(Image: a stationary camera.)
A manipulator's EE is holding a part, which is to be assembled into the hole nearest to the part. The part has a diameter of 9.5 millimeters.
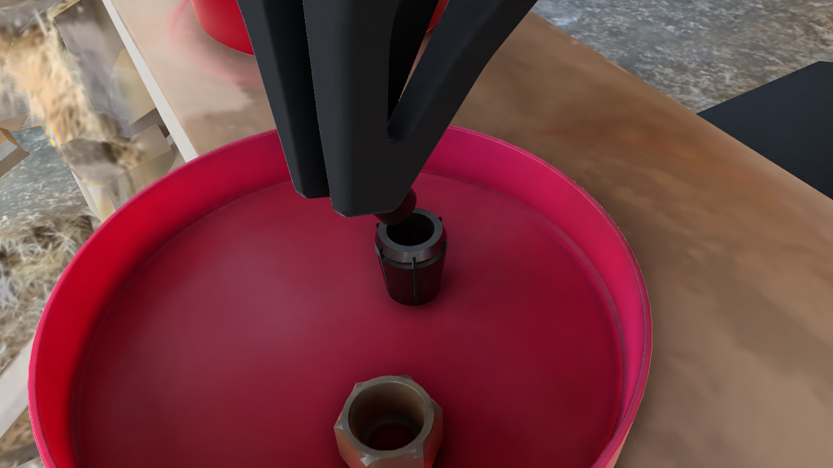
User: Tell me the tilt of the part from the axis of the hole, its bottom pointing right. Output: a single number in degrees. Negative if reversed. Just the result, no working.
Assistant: 26
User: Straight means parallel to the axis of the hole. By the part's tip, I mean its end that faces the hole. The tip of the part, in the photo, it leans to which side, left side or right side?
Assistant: right
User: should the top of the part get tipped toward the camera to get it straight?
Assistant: no
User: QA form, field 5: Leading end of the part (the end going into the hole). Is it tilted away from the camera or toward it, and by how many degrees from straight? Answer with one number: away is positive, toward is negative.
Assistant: 16°
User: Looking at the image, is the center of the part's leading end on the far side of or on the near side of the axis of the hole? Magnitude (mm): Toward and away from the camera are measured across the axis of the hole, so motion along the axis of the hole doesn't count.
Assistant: far side, 3 mm
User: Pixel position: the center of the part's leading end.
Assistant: [397, 205]
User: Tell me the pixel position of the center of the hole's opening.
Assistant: [410, 229]
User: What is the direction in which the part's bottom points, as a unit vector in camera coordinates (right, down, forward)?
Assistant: [0.45, 0.42, 0.79]
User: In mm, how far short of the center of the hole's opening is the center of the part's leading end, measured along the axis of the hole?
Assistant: 5 mm
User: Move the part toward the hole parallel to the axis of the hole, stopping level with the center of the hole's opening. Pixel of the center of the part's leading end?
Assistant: [398, 221]
